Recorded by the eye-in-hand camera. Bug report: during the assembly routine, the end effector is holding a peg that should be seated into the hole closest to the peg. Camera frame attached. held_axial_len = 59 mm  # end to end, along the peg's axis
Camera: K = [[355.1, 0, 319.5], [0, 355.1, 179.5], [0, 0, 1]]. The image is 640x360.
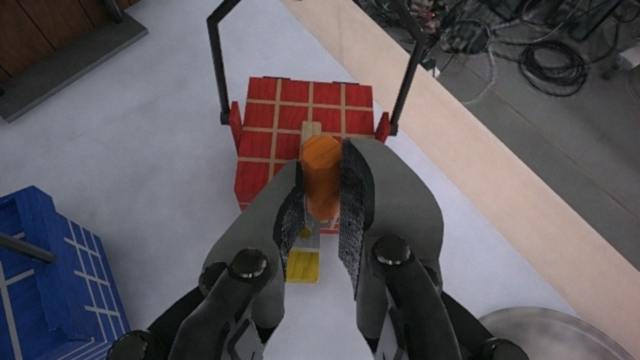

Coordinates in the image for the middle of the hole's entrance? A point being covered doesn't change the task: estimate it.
(304, 230)
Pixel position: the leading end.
(324, 219)
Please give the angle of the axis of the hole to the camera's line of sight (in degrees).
17.4 degrees
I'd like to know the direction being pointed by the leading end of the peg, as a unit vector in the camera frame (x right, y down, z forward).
[0.02, 0.47, 0.88]
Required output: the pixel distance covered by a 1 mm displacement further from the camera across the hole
1.9
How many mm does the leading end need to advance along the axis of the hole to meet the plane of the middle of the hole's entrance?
16.6 mm
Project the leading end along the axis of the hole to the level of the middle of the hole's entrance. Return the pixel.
(321, 230)
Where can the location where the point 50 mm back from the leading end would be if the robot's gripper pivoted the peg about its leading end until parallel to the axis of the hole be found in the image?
(337, 170)
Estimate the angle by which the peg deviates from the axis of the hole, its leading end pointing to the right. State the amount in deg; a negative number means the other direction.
6.5
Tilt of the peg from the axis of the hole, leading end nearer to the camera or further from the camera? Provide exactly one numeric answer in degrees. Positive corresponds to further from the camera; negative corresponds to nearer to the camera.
-1.3
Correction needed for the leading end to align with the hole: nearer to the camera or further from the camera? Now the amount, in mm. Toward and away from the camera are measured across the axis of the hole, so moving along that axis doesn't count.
Nearer, 1.9 mm
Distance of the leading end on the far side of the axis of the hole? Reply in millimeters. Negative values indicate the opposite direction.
1.9
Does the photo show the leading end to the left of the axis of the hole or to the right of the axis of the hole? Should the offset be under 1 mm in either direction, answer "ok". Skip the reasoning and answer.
Right
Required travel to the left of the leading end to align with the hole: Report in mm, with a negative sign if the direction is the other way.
8.2
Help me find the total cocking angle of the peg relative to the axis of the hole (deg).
6.6 degrees
